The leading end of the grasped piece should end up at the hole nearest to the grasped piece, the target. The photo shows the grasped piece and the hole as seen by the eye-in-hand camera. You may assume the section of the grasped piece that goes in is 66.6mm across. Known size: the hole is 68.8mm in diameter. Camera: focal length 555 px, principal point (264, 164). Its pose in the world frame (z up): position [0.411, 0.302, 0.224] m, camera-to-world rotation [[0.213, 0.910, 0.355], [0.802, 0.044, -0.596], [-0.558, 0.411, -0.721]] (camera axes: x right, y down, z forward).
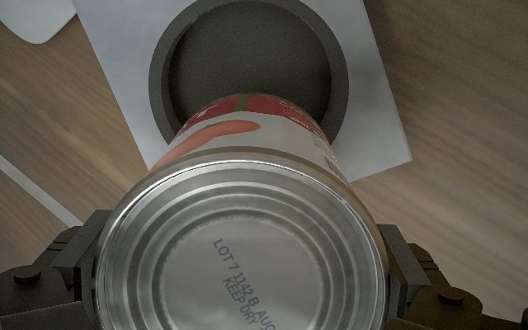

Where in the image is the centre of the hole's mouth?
(248, 92)

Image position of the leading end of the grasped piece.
(251, 176)

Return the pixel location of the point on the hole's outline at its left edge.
(160, 92)

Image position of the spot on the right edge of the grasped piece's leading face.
(335, 176)

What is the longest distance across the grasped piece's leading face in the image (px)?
166

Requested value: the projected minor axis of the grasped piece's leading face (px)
161

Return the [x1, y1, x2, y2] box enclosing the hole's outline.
[161, 1, 336, 176]

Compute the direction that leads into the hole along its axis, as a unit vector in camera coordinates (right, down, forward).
[0.00, -0.28, 0.96]

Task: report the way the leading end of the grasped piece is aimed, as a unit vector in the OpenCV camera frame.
[0.00, -0.25, 0.97]

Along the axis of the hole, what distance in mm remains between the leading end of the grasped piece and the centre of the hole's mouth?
Hard to tell when looking along the axis: about 0 to 20 mm. A side view would help.

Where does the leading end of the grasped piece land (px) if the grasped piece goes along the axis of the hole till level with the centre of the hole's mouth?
(251, 172)

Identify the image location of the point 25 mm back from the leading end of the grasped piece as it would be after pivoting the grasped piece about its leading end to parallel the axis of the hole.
(249, 197)

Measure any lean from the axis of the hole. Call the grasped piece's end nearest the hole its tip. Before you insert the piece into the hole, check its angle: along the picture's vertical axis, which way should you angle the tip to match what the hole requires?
Up

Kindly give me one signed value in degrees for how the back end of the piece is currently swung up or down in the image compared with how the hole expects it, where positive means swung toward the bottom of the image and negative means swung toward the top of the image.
-1.9°

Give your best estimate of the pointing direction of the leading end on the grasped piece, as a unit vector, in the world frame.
[0.12, -0.59, -0.80]

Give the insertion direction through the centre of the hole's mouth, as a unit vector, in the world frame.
[0.08, -0.58, -0.81]

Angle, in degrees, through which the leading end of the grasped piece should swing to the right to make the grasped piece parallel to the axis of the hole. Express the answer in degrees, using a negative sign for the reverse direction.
0.2

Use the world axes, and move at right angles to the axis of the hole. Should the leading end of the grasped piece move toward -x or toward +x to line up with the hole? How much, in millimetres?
31.7 mm -x

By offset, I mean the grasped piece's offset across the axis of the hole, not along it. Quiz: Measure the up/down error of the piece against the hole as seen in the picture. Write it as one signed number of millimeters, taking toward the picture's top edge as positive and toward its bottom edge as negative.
-32.4 mm

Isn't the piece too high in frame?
No
